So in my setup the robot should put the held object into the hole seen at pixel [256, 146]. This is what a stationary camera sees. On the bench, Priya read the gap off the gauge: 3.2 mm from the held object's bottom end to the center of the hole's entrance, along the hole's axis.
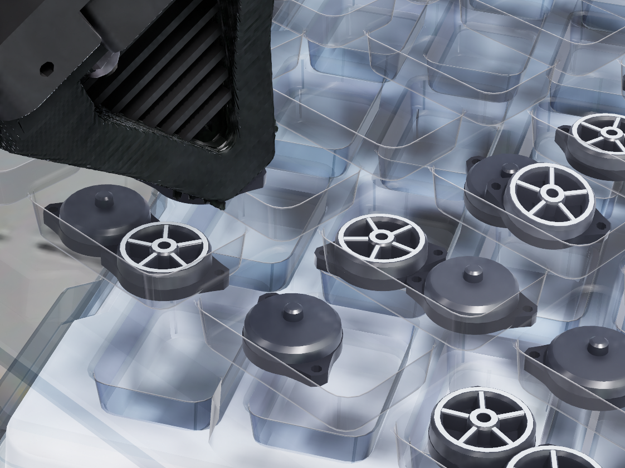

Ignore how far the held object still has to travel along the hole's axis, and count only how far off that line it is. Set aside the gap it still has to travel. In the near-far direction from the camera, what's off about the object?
It's too near the camera.
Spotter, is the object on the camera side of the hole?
Yes
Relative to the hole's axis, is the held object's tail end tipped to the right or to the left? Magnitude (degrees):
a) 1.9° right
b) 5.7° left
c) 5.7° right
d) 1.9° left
a
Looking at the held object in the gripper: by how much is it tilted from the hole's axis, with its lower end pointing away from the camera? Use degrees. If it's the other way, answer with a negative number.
-0.8
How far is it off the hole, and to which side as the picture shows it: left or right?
11.9 mm to the left
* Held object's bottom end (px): (199, 178)
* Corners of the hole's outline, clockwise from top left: (143, 131), (234, 88), (372, 162), (282, 211)
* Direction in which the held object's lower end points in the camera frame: [-0.07, 0.83, 0.56]
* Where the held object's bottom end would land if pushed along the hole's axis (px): (199, 192)
